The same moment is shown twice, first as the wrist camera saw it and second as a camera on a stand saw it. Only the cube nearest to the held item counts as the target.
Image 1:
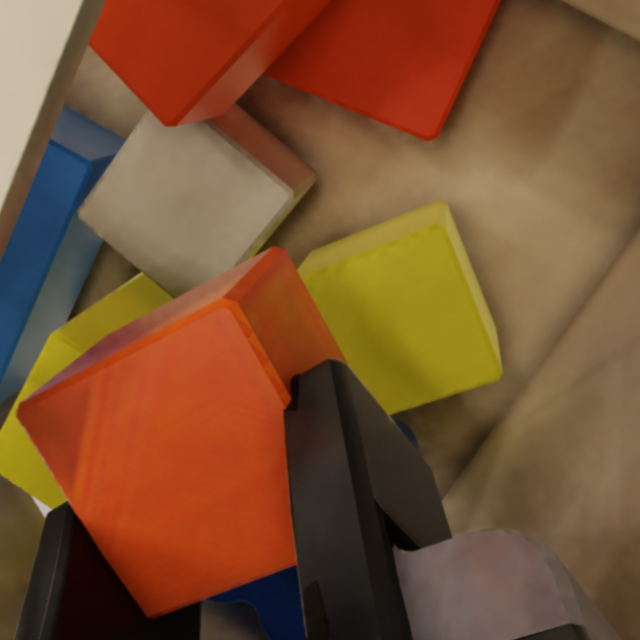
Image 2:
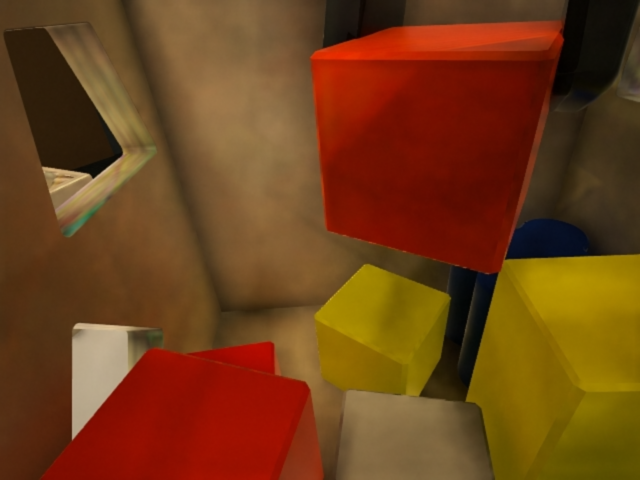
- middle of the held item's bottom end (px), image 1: [241, 383]
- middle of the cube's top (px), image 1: [391, 331]
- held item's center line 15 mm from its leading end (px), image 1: [213, 425]
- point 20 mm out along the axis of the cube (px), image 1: [382, 369]
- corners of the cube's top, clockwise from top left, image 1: [280, 284], [443, 220], [506, 380], [344, 431]
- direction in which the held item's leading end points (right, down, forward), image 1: [0.26, -0.29, 0.92]
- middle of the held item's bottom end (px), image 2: [429, 211]
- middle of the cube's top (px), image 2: [382, 304]
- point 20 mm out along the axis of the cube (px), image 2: [384, 247]
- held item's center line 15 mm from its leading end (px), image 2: [437, 130]
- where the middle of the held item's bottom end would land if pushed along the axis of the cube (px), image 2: [414, 352]
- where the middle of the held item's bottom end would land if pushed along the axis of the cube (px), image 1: [291, 307]
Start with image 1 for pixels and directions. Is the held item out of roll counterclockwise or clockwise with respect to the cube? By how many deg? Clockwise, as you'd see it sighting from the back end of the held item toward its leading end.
6° counterclockwise
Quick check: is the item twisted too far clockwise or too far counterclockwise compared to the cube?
counterclockwise
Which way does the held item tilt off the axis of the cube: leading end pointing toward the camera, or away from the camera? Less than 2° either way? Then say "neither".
neither
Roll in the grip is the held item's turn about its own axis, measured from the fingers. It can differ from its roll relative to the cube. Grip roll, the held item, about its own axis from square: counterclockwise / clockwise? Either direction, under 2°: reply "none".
clockwise
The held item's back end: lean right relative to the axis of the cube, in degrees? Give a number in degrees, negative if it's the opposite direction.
0
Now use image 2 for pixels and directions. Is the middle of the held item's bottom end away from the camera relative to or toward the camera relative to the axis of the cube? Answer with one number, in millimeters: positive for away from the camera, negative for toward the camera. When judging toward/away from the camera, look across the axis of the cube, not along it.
-15.2
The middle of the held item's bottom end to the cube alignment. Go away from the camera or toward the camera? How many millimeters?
15.2 mm away
